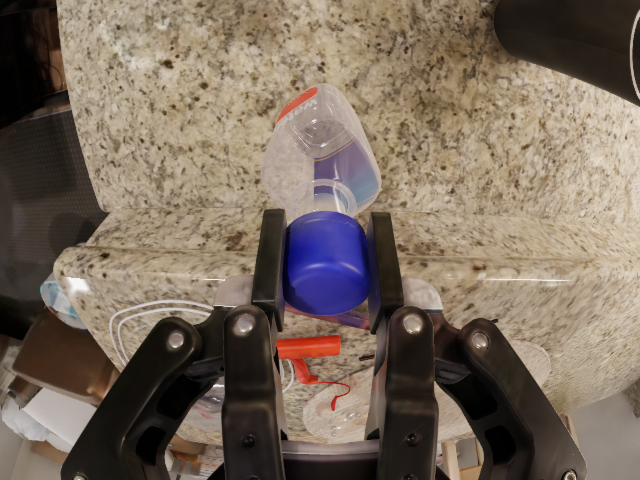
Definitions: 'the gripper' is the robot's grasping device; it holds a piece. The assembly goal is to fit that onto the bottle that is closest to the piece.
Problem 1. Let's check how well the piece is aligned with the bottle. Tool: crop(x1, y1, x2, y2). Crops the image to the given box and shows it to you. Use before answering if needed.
crop(260, 120, 470, 330)
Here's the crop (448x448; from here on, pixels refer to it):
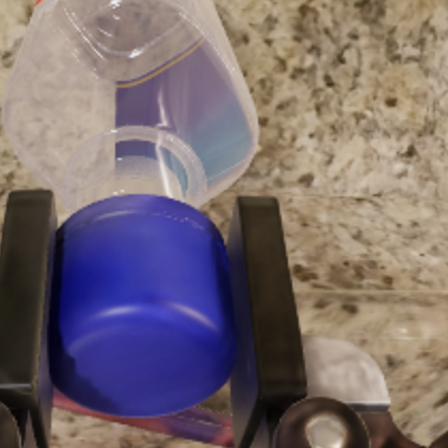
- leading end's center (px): [137, 260]
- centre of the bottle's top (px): [135, 240]
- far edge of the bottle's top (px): [136, 287]
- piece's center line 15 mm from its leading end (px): [139, 329]
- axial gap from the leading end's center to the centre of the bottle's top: 21.6 mm
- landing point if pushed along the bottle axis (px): [135, 193]
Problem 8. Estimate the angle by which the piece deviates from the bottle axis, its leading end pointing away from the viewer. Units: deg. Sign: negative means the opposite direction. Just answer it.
-8
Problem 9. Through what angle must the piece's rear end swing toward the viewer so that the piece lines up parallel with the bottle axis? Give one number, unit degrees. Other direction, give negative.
8
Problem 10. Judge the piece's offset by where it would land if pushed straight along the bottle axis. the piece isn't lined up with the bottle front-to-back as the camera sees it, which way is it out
forward, toward the camera
